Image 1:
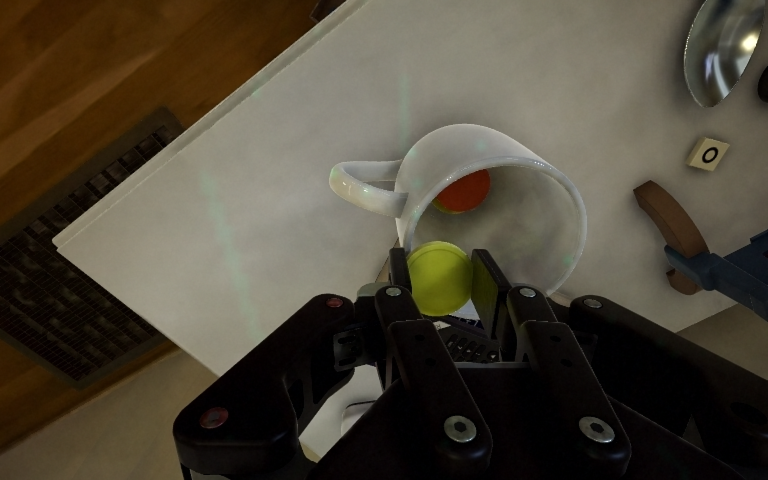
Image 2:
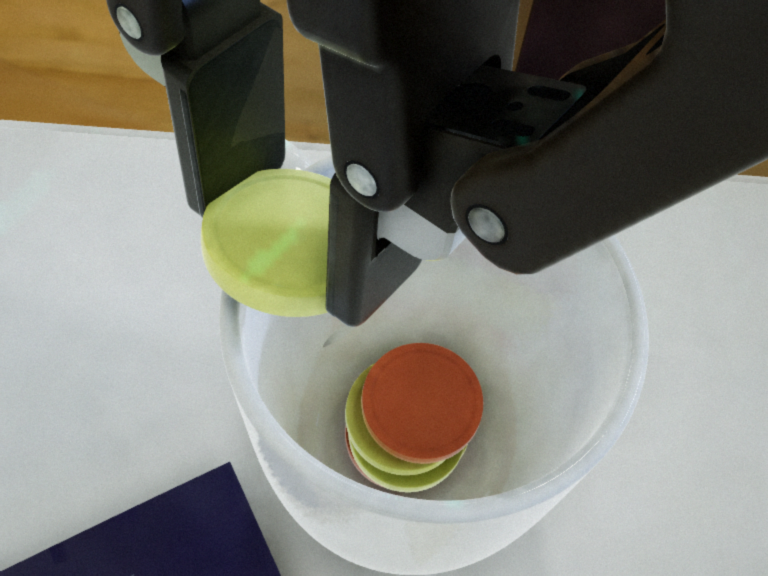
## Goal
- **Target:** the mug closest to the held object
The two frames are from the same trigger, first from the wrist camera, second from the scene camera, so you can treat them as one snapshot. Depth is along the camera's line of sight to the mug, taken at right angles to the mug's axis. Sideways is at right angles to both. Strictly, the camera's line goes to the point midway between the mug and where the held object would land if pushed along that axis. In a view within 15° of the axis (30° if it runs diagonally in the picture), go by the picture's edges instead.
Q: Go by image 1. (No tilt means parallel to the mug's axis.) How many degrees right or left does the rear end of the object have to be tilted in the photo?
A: 5° left.

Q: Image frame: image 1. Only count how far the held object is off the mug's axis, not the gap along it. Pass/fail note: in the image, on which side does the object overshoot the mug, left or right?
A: Left

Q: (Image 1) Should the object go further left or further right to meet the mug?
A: right

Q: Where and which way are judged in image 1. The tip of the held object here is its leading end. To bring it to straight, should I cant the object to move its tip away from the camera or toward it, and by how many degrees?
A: Tip toward the camera, 13°

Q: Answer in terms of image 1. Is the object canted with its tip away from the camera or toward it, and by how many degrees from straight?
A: Tip away from the camera, 13°
